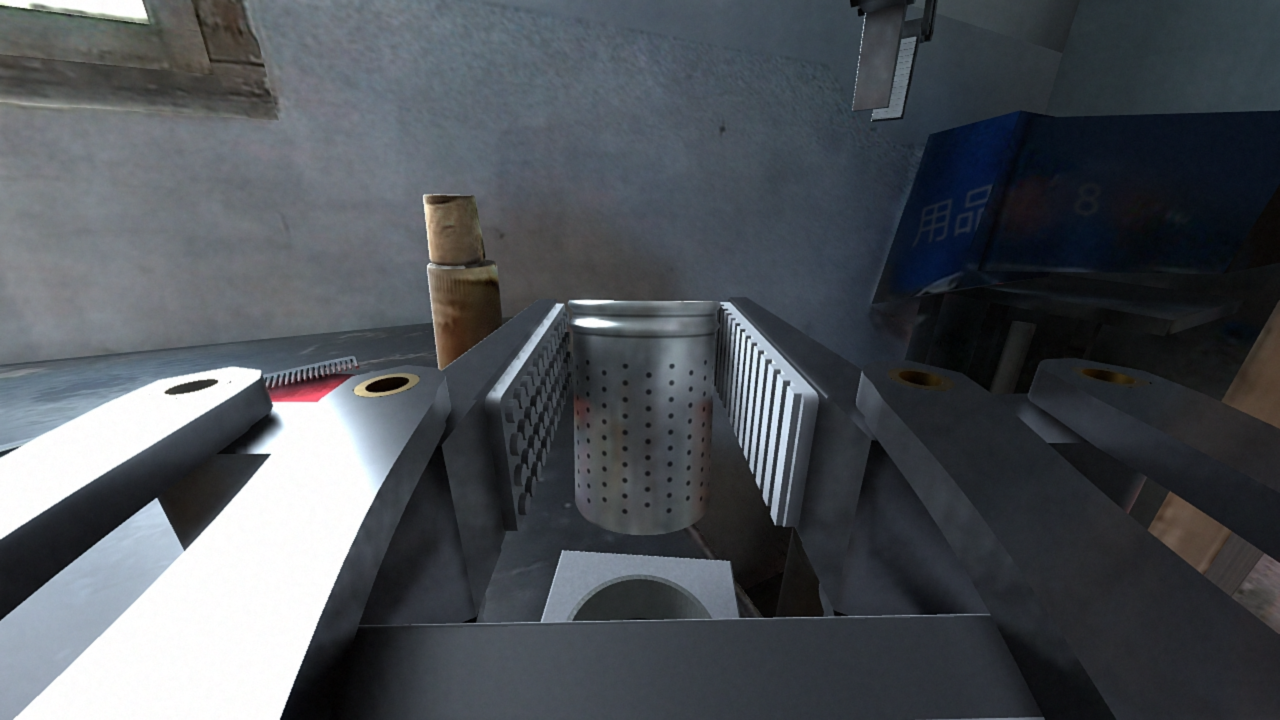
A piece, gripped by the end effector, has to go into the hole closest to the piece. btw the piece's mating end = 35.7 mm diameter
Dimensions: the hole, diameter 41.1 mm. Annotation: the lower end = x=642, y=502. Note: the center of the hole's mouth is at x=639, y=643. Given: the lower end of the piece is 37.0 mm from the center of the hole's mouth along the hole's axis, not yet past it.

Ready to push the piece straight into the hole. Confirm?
No. Tilt the piece's top 14° toward the viewer, pivoting on its lower end. Shift the piece 13.2 mm toward the viewer. Then slide it straight in.

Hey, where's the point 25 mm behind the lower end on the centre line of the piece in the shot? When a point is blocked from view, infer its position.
x=643, y=412

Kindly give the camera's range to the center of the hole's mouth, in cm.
13.8 cm

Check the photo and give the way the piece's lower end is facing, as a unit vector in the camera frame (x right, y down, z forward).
[-0.01, 0.99, 0.14]

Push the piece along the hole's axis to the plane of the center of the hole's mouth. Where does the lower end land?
x=640, y=599

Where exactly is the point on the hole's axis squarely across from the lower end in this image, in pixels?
x=642, y=540
